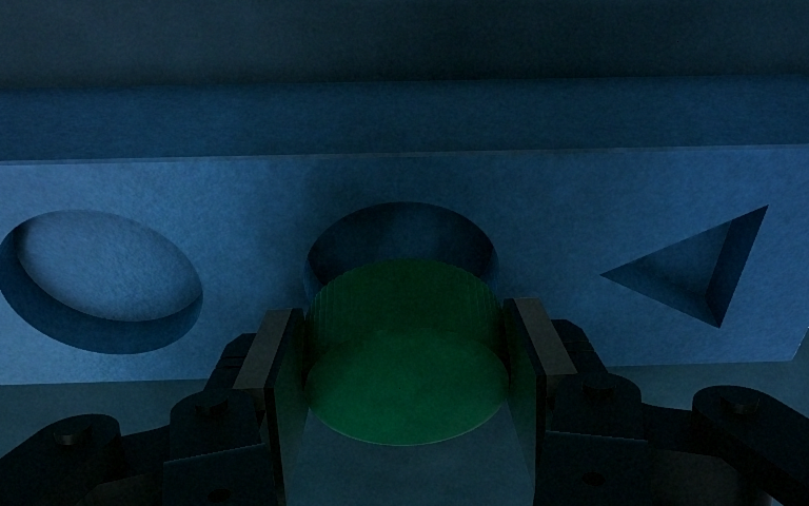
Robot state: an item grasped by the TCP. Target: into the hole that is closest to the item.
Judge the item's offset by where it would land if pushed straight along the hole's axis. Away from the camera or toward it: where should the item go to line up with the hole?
Toward it

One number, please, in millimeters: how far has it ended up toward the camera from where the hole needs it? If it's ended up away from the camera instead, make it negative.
-4.3 mm

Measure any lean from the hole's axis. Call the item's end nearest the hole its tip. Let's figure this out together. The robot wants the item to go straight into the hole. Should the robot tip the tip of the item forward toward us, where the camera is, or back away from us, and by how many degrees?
Back away from us, 4.3 degrees.

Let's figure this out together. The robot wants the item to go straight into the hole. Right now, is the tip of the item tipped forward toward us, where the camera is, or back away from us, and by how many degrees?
Forward toward us, 4.3 degrees.
